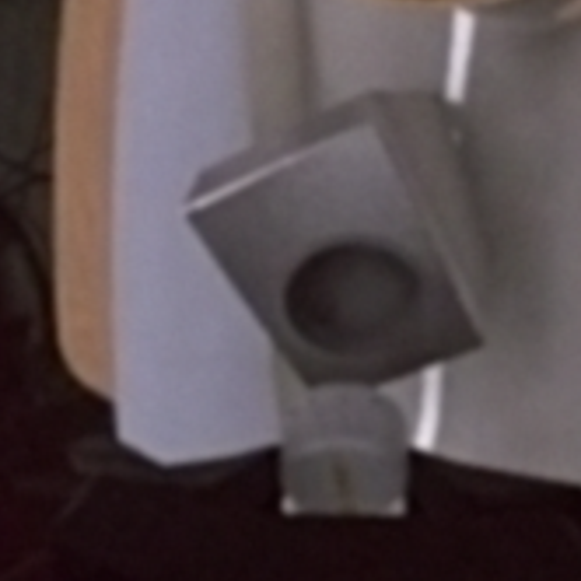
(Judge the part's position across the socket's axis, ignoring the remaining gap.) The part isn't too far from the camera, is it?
Yes, it is.

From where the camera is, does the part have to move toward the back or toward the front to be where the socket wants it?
front

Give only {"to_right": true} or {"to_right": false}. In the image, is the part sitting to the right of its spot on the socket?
{"to_right": false}
